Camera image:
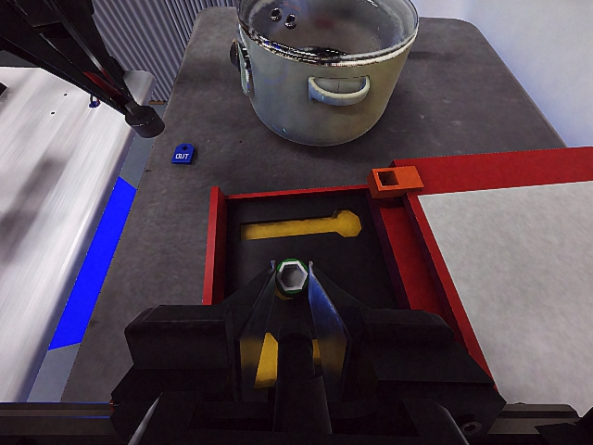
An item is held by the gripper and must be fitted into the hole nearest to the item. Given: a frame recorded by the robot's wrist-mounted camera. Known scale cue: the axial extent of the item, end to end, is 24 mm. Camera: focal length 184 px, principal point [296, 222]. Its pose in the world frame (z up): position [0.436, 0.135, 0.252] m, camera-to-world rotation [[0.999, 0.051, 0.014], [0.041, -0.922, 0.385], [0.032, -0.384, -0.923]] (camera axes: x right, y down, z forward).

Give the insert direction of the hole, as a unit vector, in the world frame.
[0.00, 0.00, -1.00]

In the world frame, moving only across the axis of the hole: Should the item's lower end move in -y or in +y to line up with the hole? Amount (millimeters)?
0 mm

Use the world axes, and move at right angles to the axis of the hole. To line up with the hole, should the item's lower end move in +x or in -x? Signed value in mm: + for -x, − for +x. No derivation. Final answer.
3

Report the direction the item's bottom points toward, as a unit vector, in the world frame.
[-0.01, -0.09, -1.00]

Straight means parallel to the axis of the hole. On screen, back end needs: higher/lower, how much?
Lower, 5°

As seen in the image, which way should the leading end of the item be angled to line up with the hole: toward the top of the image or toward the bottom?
top

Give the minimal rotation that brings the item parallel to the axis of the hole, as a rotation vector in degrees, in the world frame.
[5, -1, 0]

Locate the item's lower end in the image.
[291, 282]

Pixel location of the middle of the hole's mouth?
[287, 282]

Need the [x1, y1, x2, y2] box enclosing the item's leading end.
[276, 267, 305, 297]

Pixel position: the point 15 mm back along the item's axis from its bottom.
[291, 278]

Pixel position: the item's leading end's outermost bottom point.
[291, 297]

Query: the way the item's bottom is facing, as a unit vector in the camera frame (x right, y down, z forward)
[-0.05, 0.46, 0.89]

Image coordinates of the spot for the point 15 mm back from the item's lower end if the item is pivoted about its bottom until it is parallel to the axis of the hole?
[291, 280]

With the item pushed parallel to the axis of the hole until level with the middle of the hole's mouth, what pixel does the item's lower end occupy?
[291, 282]
